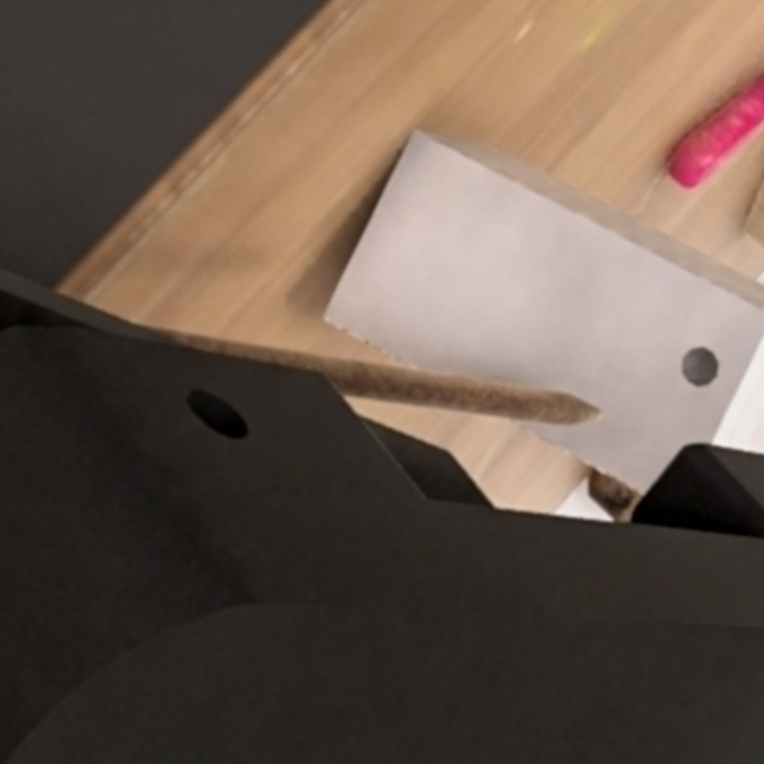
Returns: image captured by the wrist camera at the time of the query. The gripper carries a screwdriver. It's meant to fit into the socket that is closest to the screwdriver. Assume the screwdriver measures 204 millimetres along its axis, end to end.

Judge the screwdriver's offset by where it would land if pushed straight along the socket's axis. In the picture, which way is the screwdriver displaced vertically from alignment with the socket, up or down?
Down
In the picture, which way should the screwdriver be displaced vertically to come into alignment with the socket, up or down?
Up
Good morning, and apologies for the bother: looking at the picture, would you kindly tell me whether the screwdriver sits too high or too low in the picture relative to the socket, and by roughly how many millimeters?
Too low, by 5 mm
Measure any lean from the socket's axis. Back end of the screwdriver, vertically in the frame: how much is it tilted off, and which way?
8°, up
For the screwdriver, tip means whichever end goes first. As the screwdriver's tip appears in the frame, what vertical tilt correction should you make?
Tip tilted up
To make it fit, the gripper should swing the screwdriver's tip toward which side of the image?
Left
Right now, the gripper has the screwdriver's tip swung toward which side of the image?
Right
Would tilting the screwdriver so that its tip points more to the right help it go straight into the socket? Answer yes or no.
no
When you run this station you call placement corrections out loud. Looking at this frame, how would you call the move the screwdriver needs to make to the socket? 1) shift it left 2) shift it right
2
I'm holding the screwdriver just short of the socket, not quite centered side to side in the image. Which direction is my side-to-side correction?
Rightward.
